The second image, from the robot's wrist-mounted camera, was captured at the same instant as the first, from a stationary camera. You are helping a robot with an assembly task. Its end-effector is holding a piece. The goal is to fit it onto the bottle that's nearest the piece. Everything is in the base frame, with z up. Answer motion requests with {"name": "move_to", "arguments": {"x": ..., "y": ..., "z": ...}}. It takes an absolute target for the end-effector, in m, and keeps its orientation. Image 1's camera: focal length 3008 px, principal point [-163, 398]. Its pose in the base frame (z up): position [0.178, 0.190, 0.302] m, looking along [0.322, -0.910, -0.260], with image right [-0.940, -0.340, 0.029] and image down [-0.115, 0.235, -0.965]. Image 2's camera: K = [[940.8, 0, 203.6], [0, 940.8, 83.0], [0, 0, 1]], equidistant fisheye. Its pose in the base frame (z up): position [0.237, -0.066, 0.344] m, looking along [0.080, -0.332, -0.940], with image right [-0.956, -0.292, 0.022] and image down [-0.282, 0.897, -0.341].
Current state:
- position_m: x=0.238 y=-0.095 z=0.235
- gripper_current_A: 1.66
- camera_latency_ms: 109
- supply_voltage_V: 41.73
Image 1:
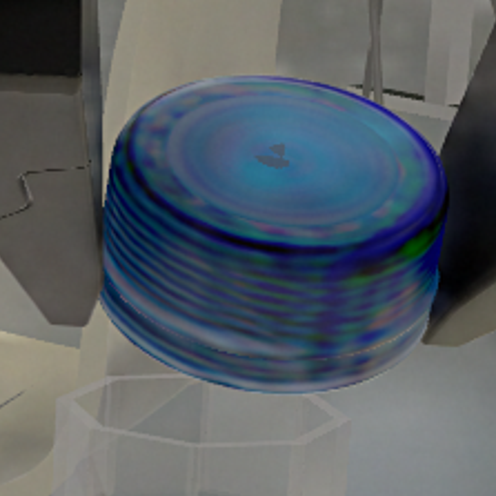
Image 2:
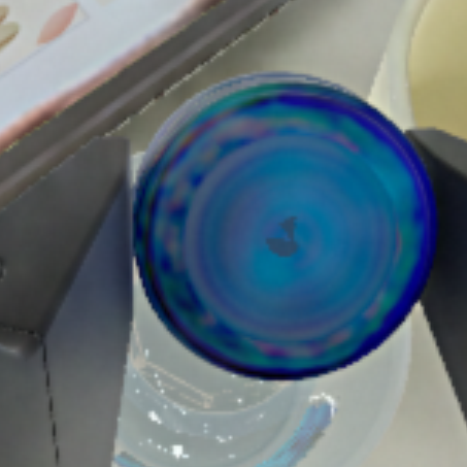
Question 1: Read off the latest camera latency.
109 ms
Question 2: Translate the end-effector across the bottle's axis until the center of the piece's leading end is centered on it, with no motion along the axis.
{"name": "move_to", "arguments": {"x": 0.241, "y": -0.085, "z": 0.235}}
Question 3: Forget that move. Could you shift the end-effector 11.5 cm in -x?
{"name": "move_to", "arguments": {"x": 0.123, "y": -0.095, "z": 0.235}}
